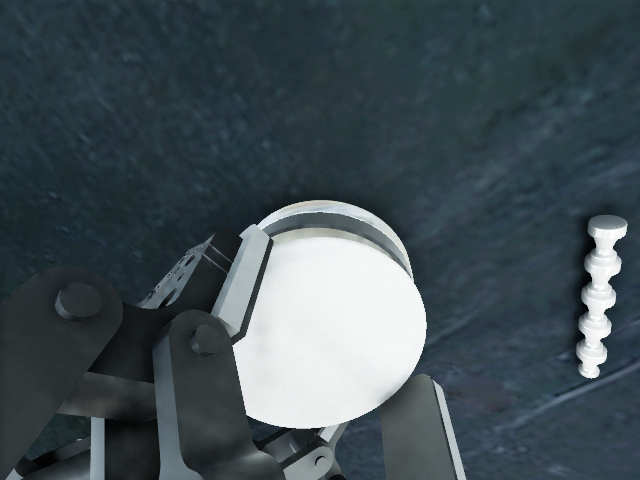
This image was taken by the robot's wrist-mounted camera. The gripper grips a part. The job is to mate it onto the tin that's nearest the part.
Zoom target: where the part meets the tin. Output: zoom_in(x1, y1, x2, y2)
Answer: zoom_in(110, 90, 500, 480)
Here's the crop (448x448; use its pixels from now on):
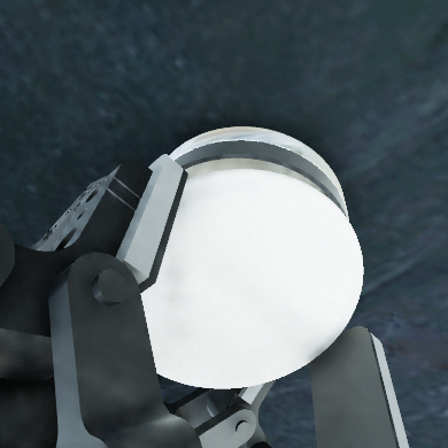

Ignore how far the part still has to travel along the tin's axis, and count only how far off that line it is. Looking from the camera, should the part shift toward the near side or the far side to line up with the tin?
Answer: Far side

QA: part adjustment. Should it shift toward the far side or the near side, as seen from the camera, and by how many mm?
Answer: Far side, 5.2 mm

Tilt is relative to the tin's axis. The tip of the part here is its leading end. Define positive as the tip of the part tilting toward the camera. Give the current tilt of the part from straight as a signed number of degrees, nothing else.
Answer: -10

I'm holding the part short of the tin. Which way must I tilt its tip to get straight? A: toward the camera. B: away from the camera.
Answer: A

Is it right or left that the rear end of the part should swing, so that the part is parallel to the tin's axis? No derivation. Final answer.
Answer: left

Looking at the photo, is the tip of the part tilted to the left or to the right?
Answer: To the left.
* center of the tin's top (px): (242, 249)
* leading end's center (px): (236, 287)
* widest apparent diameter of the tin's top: 216 px
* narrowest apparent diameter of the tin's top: 167 px
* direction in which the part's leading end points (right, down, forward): [-0.12, -0.37, 0.92]
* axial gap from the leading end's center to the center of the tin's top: 22.4 mm
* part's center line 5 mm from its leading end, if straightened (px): (234, 300)
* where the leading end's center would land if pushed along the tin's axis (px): (242, 236)
